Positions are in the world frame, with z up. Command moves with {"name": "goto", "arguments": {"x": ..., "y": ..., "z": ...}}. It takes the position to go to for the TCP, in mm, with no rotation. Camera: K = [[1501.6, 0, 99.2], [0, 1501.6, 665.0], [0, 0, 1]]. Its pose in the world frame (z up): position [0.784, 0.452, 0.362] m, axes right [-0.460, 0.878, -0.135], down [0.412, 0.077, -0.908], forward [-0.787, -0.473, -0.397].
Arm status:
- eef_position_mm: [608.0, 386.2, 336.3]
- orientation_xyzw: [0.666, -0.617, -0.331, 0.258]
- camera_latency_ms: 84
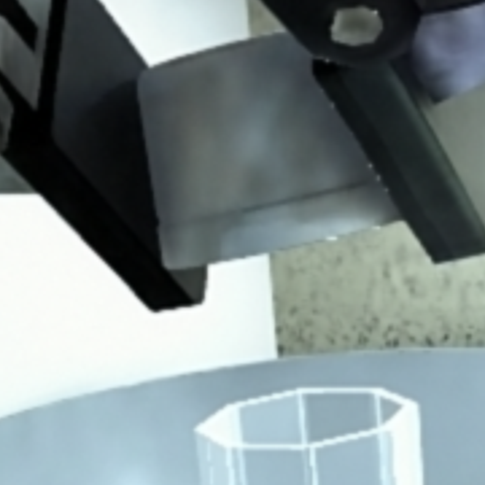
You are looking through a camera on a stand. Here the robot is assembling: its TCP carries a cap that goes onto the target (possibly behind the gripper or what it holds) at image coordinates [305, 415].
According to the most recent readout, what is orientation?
[0.666, -0.617, -0.331, 0.258]

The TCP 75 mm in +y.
{"name": "goto", "arguments": {"x": 608.0, "y": 461.2, "z": 336.3}}
